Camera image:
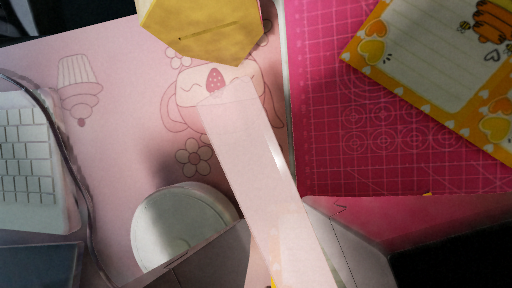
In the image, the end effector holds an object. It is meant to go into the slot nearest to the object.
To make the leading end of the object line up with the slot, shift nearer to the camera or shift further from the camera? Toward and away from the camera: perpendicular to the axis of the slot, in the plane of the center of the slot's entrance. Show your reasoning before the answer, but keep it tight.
Leading end at (219, 90), slot at (209, 30)
Gap along the axis ≈ 32.5 mm
Pushed straight in, it lands at (207, 23)
Its miss has a component of 7.5 px nearer to the camera
Scale that way ≈ 1.34 px/mm
Offset = 7.5 / 1.34 = 5.6 mm
Answer: Further
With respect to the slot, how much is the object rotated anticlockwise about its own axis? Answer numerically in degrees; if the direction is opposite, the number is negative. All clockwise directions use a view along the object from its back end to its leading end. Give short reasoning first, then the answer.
Across its leading end, its midline runs from (195, 104) to (247, 73)
Matched to the slot, that would run from (190, 104) to (249, 75)
So it's rolled about 12° anticlockwise
Answer: 12
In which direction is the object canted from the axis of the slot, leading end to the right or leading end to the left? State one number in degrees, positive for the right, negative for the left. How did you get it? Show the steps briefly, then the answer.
Leading end at (219, 90)
50 mm back along its center line: (258, 180)
If it were straight, that would be at (236, 187)
The difference has a component of 22.8 px to the right
At about 1.92 px/mm, that's 22.8 / 1.92 = 11.9 mm
Its back end leans asin(11.9 / 50) = 14° that way, so its leading end points to the left
Answer: -14
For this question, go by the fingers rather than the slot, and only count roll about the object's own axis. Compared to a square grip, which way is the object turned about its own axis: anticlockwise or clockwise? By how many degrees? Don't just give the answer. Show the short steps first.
Across its leading end, its midline runs from (195, 104) to (247, 73)
Square in the fingers, that would run from (189, 104) to (250, 75)
So it's rolled about 16° anticlockwise
Answer: 16 deg anticlockwise
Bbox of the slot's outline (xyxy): [178, 20, 243, 40]
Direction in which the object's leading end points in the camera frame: [-0.39, -0.92, -0.09]
